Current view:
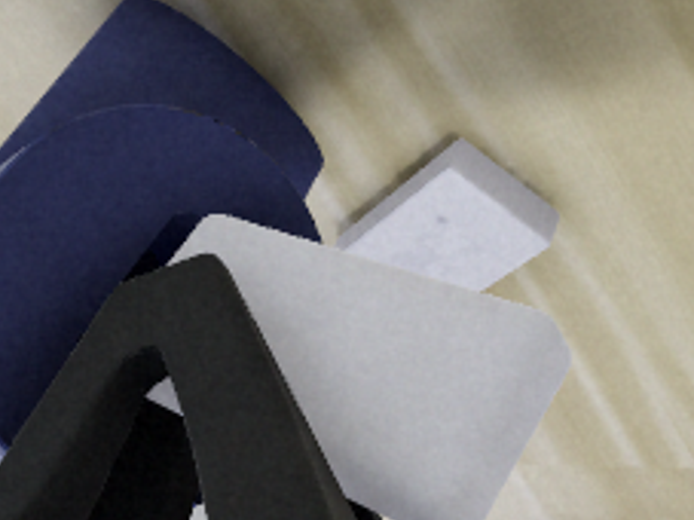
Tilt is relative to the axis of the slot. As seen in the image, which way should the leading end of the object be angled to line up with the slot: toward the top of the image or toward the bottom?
bottom
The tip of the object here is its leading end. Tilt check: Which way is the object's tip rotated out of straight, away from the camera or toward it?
The tip is rotated 20° toward the camera.
